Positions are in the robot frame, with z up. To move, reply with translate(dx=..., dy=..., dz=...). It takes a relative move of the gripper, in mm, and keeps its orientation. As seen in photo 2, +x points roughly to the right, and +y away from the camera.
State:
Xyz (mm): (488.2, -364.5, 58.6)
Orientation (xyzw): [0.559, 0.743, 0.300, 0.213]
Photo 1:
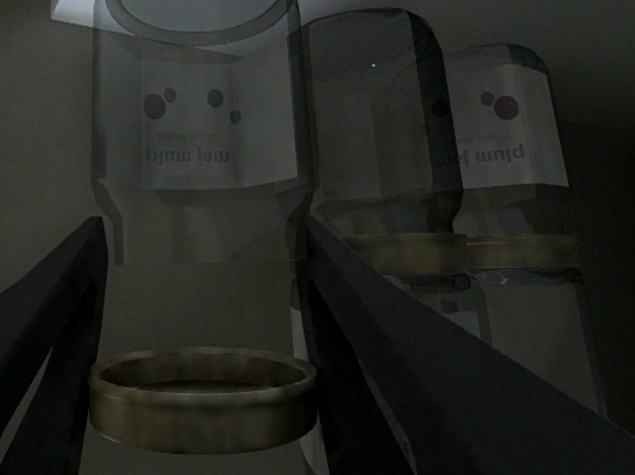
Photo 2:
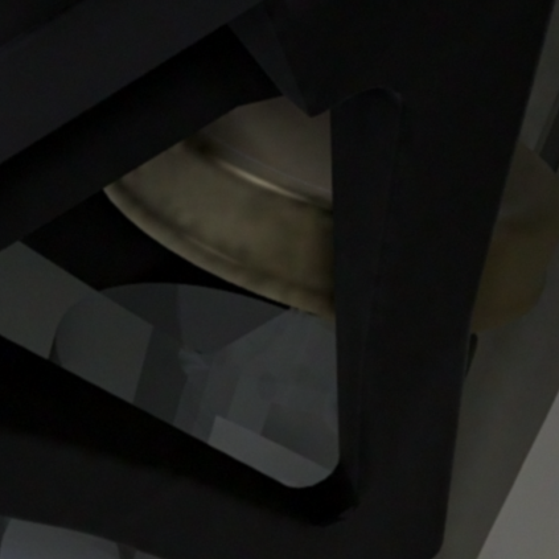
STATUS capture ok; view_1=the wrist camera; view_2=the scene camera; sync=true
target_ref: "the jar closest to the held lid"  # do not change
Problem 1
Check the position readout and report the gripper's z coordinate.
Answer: 58.6 mm

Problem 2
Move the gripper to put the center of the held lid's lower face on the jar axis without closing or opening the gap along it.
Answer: translate(dx=-2.9, dy=1.7, dz=0.0)

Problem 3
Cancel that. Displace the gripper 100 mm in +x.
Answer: translate(dx=100.0, dy=0.0, dz=0.0)
